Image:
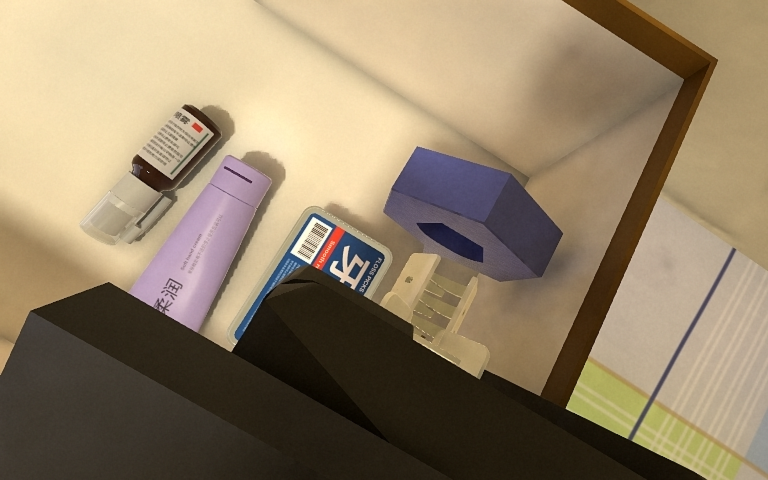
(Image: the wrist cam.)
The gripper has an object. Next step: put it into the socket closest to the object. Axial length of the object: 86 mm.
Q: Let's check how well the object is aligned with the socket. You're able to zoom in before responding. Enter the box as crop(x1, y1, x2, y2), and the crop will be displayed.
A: crop(370, 220, 520, 370)
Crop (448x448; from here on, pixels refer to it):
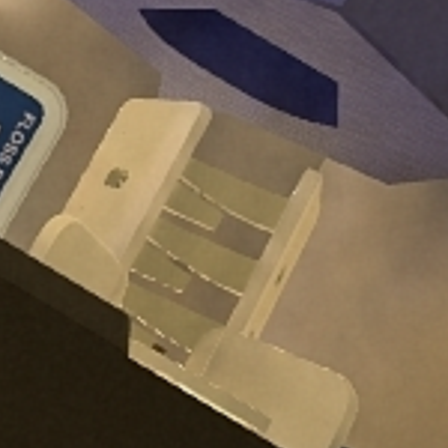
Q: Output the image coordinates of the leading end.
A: (232, 148)
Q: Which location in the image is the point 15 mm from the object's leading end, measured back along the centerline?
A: (185, 239)
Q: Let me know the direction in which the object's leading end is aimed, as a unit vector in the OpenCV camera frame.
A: [0.49, -0.83, 0.24]
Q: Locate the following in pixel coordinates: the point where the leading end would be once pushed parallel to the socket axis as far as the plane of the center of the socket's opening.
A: (271, 78)
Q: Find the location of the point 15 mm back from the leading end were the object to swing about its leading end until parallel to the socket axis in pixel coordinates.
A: (183, 239)
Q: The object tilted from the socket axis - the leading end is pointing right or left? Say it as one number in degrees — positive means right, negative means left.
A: -1
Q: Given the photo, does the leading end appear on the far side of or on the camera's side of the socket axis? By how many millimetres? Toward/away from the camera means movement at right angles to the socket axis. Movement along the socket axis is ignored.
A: 0 mm
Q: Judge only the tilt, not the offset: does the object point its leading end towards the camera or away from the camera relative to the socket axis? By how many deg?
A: 4° away
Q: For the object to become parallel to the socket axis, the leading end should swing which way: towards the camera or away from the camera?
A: Towards
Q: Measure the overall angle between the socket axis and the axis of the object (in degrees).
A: 4
